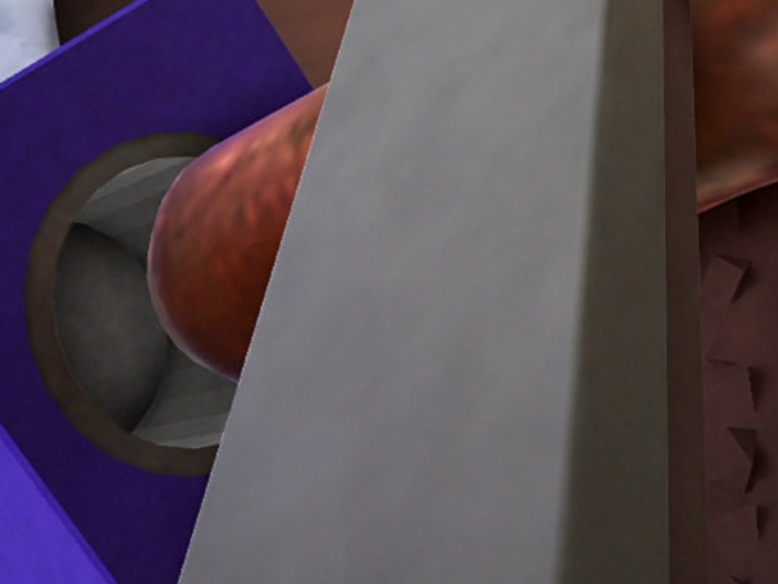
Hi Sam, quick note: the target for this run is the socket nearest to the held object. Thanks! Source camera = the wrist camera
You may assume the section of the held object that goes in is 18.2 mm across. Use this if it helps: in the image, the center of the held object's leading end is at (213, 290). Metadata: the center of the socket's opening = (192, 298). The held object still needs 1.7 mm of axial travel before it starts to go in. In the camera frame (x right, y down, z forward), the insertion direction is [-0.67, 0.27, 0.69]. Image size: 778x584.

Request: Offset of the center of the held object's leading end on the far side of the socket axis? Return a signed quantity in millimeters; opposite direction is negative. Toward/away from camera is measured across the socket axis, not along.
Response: 0.9
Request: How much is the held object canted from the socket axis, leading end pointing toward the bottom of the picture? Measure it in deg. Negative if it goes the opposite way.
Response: 6
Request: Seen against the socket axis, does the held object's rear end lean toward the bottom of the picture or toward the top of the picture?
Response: Up
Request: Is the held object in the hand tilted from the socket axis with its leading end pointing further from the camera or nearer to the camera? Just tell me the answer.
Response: Nearer
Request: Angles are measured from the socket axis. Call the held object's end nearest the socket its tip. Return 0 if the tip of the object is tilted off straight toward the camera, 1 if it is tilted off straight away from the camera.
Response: 0
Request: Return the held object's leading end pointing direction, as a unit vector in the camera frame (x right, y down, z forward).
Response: [-0.76, 0.39, 0.53]
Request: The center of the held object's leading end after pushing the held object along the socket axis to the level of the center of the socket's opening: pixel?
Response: (202, 293)
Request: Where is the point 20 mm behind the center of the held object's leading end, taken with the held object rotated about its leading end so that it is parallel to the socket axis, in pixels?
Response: (368, 242)
